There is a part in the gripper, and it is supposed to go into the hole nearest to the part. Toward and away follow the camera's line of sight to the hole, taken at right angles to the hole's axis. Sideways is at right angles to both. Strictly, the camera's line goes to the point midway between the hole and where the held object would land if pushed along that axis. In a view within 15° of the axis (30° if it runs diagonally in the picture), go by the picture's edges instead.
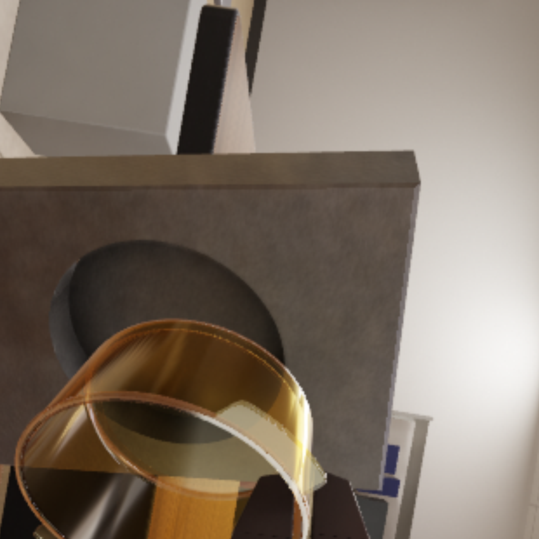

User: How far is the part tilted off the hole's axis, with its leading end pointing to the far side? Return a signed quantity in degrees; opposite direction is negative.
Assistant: -1.4
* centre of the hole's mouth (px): [166, 356]
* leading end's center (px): [197, 419]
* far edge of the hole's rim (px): [137, 433]
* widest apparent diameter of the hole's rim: 247 px
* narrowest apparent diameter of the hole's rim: 190 px
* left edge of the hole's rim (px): [50, 305]
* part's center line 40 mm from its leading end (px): [161, 511]
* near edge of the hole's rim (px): [205, 254]
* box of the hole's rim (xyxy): [49, 240, 284, 444]
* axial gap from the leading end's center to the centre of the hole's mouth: 23.6 mm
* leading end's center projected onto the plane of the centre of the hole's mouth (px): [212, 377]
